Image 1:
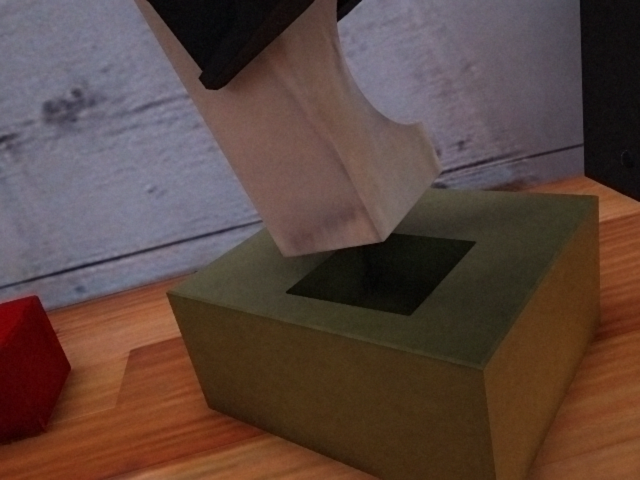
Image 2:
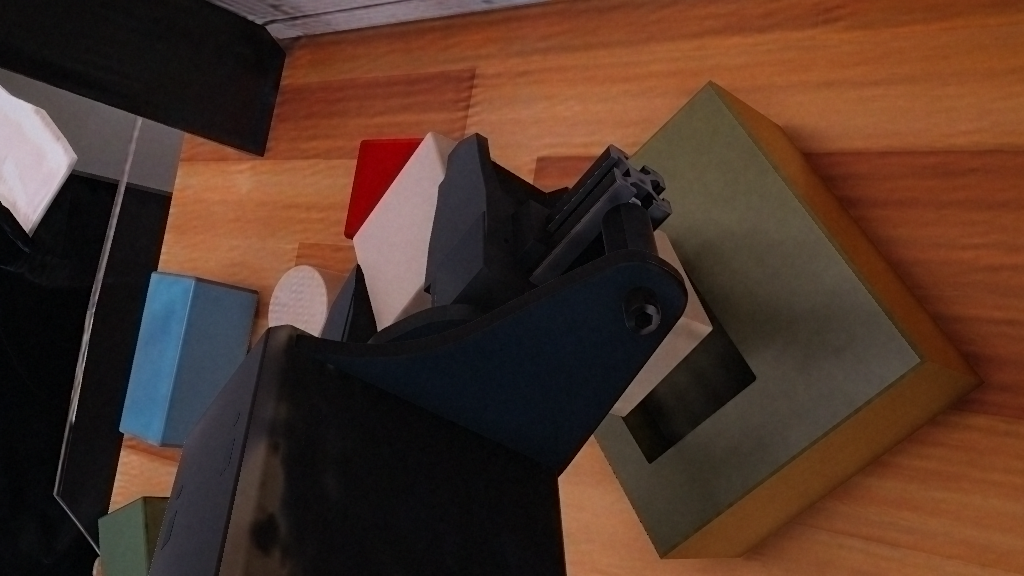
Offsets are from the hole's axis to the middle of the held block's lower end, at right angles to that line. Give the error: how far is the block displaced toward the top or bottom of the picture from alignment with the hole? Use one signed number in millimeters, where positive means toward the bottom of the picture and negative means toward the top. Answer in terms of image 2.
-7.6 mm

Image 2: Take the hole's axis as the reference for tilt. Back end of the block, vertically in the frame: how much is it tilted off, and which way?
3°, up

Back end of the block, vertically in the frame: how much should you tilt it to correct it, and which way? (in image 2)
3°, down

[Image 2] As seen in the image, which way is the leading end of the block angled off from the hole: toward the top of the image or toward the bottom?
bottom

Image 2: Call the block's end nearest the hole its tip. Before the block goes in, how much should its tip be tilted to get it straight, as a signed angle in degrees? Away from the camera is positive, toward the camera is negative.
+16°

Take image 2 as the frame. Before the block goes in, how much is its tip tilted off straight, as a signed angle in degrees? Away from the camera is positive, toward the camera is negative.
-16°

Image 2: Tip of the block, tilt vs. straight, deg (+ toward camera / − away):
16°
